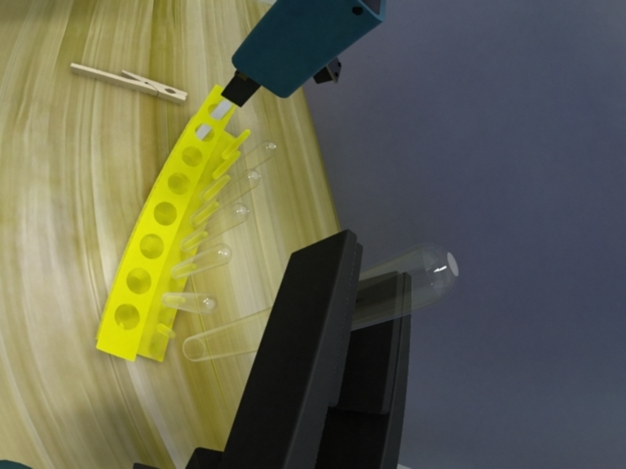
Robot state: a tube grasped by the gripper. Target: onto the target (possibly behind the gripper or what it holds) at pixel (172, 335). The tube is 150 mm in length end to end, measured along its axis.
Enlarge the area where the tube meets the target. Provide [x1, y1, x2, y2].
[150, 300, 250, 400]
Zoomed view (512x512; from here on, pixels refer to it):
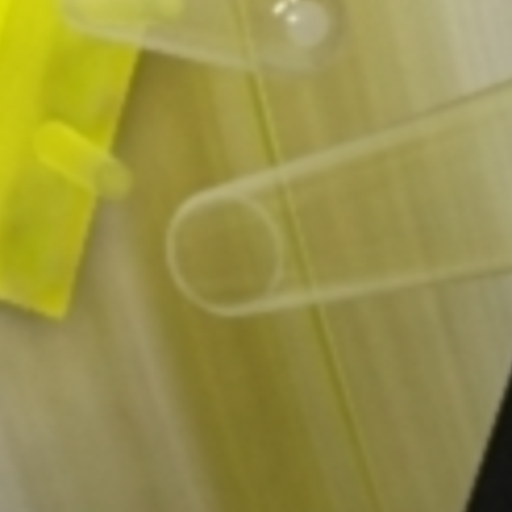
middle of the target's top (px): (116, 183)
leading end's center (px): (226, 252)
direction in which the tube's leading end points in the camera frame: [-0.67, 0.40, 0.62]
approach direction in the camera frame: [-0.62, 0.20, 0.76]
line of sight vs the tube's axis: 21°
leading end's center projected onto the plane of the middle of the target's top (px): (92, 173)
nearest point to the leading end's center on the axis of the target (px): (261, 265)
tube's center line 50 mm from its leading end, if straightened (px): (381, 336)
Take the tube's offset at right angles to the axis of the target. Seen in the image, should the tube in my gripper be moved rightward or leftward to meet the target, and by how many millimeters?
Rightward, 4 mm
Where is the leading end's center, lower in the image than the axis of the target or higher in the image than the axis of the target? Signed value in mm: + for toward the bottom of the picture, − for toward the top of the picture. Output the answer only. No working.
-2
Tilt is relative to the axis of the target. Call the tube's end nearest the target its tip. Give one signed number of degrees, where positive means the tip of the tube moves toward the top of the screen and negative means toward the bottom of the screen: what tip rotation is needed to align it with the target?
13
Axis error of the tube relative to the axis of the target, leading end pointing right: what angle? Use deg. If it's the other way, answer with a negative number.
-5
